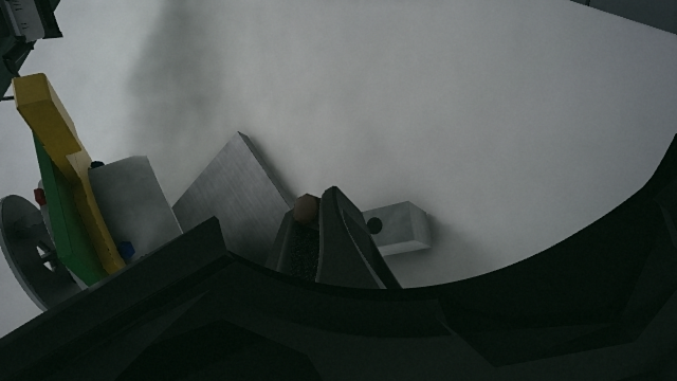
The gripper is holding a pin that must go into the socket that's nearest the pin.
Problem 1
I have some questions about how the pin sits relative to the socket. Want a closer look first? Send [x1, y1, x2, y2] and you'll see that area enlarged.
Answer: [310, 190, 420, 300]
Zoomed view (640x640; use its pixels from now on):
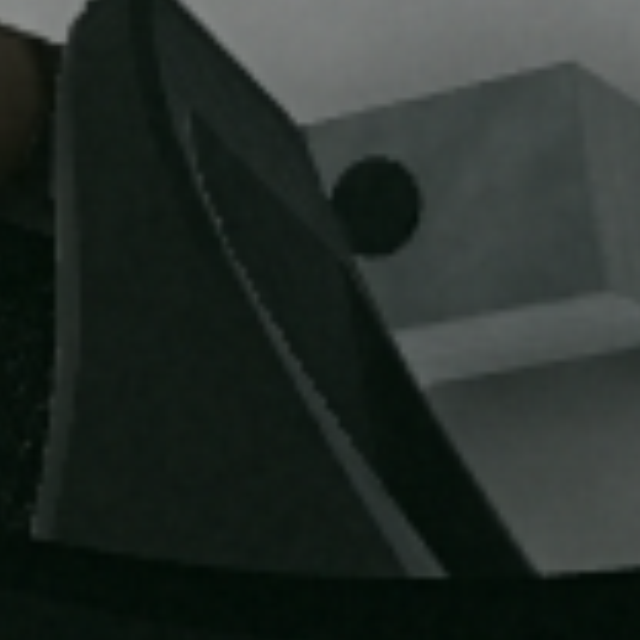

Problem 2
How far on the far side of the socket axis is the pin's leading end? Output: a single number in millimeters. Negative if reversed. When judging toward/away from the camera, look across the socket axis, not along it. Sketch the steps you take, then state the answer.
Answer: Leading end at [346, 250], socket at [374, 207]
Gap along the axis ≈ 7.8 mm
Pushed straight in, it lands at [381, 262]
Its miss has a component of 24.3 px to the near side
Scale that way ≈ 9.94 px/mm
Offset = 24.3 / 9.94 = 2.4 mm
Final answer: -2.4

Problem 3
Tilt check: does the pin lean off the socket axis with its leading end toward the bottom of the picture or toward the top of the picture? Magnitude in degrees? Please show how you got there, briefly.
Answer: Leading end at [346, 250]
50 mm back along its center line: [48, 138]
If it were straight, that would be at [45, 151]
The difference has a component of 13.4 px toward the top of the picture
At about 14.71 px/mm, that's 13.4 / 14.71 = 0.9 mm
Its rear end leans asin(0.9 / 50) = 1° that way, so its leading end points toward the bottom of the picture
Final answer: Down, 1 deg

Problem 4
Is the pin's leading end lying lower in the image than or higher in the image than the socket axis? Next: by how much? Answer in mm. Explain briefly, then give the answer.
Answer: Leading end at [346, 250], socket at [374, 207]
Gap along the axis ≈ 7.8 mm
Pushed straight in, it lands at [381, 262]
Its miss has a component of 49.8 px toward the bottom of the picture
Scale that way ≈ 10.98 px/mm
Offset = 49.8 / 10.98 = 4.5 mm
Final answer: Lower, 4.5 mm
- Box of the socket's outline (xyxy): [328, 156, 422, 258]
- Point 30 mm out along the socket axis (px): [225, 149]
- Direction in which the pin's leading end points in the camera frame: [0.48, 0.25, 0.84]
